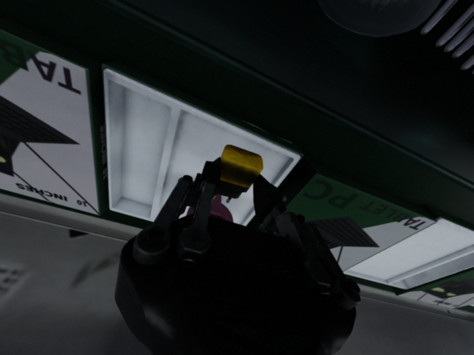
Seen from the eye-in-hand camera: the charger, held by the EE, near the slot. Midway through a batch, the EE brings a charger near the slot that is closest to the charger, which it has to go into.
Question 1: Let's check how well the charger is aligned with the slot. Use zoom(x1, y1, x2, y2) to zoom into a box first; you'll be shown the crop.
zoom(160, 110, 280, 230)
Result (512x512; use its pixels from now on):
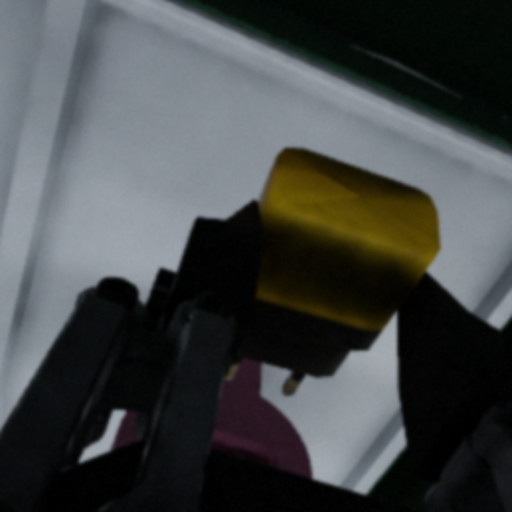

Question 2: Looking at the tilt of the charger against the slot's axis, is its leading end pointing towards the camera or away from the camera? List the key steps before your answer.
If it were straight, the charger would be seen about 45° from end-on
It's seen about 37° from end-on
Its tail end leans 45 - 37 = 8° towards the camera, so its leading end points away from the camera
So: away

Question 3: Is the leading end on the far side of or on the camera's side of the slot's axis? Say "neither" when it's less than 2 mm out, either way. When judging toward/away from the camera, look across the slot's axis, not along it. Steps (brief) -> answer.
Leading end at (255, 385), slot at (219, 455)
Gap along the axis ≈ 30.5 mm
Pushed straight in, it lands at (222, 448)
Its miss has a component of 7.6 px away from the camera
Scale that way ≈ 2.6 px/mm
Offset = 7.6 / 2.6 = 2.9 mm
So: far side

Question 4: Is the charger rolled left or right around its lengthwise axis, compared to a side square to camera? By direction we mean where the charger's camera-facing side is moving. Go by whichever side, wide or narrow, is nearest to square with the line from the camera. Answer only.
right

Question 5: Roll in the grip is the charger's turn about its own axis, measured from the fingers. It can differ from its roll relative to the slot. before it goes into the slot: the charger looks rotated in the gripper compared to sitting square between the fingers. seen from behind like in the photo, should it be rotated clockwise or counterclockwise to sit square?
clockwise

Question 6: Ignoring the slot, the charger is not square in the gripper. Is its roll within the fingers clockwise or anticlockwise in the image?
Anticlockwise
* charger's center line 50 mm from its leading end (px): (318, 273)
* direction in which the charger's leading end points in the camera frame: [-0.36, 0.62, 0.69]
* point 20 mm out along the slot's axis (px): (240, 415)
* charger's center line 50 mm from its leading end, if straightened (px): (325, 255)
